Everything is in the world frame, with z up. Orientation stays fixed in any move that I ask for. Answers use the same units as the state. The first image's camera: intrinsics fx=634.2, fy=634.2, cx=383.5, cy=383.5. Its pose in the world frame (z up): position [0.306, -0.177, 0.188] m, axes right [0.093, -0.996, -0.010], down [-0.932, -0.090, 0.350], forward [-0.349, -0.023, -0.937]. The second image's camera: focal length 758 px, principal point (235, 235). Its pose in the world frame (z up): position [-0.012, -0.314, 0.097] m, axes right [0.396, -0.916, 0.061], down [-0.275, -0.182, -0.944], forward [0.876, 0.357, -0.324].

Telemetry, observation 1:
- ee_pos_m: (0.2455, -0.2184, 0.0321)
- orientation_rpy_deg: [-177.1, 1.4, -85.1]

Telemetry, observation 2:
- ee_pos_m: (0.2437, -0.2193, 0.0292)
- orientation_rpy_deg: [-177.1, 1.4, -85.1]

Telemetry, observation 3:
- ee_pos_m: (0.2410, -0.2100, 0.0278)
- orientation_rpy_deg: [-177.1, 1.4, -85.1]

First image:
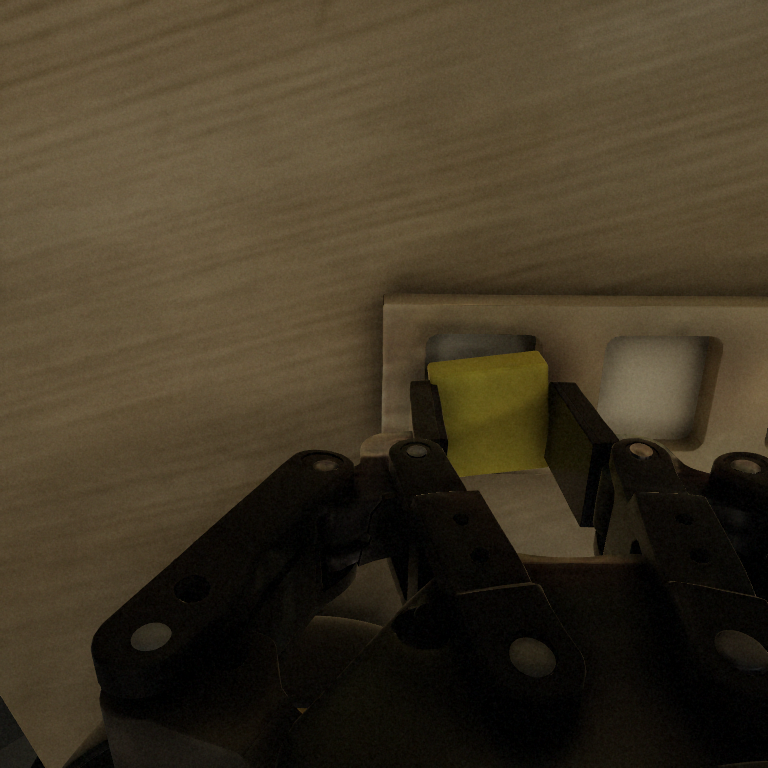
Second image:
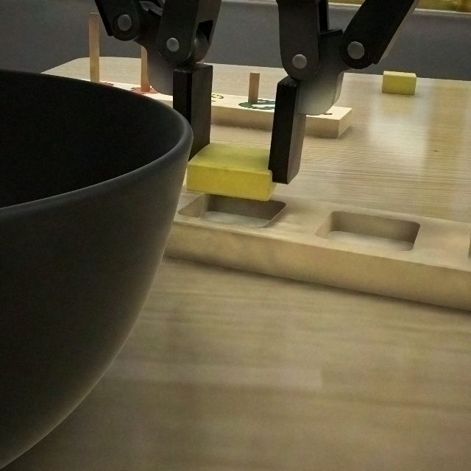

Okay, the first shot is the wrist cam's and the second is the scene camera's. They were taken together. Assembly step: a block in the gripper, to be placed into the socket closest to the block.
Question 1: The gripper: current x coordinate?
0.2410
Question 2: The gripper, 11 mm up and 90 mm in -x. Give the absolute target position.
(0.1510, -0.2100, 0.0388)
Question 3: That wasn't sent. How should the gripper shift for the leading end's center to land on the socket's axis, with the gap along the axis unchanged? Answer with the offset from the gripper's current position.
(0.0003, 0.0001, 0.0000)
